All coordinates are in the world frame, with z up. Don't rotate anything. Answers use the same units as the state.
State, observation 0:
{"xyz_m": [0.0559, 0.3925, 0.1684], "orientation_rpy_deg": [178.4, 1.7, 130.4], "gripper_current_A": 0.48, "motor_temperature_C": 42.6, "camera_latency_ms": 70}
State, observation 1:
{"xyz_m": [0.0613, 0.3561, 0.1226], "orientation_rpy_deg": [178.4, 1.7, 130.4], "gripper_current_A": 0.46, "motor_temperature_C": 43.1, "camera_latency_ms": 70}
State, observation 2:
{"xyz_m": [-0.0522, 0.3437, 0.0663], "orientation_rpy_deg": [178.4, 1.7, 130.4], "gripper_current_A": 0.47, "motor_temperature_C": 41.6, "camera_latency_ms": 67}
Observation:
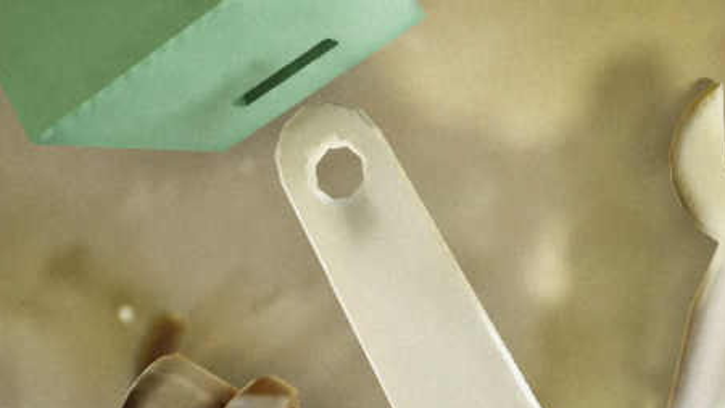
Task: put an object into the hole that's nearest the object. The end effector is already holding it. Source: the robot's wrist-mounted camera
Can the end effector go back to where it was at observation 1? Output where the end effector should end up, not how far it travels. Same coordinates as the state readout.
[0.0613, 0.3561, 0.1226]
